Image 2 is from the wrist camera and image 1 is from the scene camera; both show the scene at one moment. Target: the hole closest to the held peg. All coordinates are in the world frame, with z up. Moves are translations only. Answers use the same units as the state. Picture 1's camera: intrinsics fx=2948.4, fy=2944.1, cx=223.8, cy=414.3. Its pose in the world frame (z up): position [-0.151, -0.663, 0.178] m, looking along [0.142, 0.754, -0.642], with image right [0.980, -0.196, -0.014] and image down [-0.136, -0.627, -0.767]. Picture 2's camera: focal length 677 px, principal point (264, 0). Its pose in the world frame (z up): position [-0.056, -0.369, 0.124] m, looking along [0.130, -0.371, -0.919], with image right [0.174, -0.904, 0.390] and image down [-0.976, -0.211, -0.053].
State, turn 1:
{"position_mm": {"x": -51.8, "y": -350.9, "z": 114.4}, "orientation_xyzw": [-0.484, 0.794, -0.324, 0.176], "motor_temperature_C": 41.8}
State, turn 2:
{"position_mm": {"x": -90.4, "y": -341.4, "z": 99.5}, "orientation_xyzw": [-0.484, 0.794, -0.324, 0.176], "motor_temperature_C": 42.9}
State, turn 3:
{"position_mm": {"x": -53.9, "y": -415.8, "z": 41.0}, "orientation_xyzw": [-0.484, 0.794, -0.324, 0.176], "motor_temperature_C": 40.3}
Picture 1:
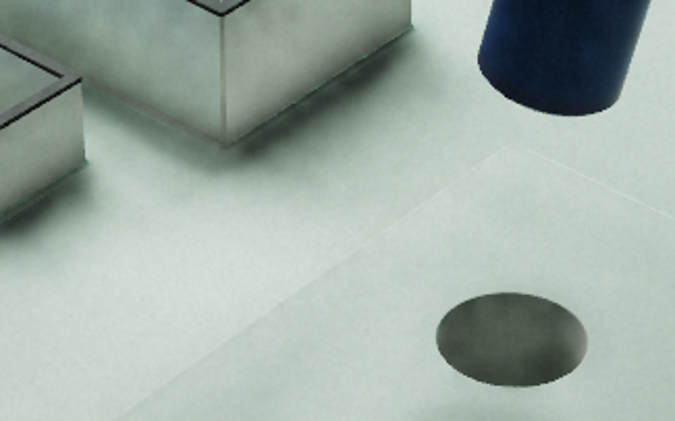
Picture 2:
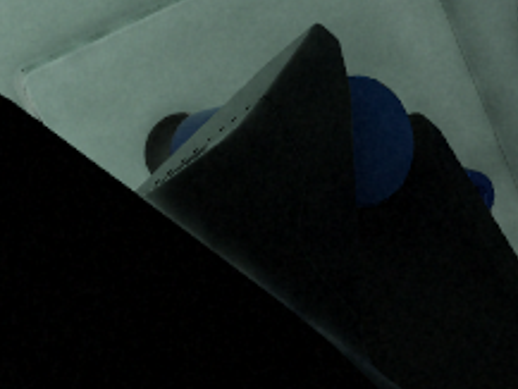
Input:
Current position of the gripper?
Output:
{"x": -53.9, "y": -415.8, "z": 41.0}

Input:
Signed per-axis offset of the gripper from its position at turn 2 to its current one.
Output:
{"x": 36.5, "y": -74.4, "z": -58.5}

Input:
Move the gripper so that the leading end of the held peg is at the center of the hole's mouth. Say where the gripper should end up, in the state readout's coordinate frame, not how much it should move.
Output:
{"x": -57.6, "y": -420.3, "z": 9.6}

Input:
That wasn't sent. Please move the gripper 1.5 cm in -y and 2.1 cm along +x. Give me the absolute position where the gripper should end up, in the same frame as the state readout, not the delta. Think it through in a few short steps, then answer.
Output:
Now at {"x": -53.9, "y": -415.8, "z": 41.0}
Move by {"x": 21.0, "y": -15.0, "z": 0.0}
x: -53.9 + 21.0 = -32.9
y: -415.8 - 15.0 = -430.8
z: 41.0 + 0.0 = 41.0
So: {"x": -32.9, "y": -430.8, "z": 41.0}
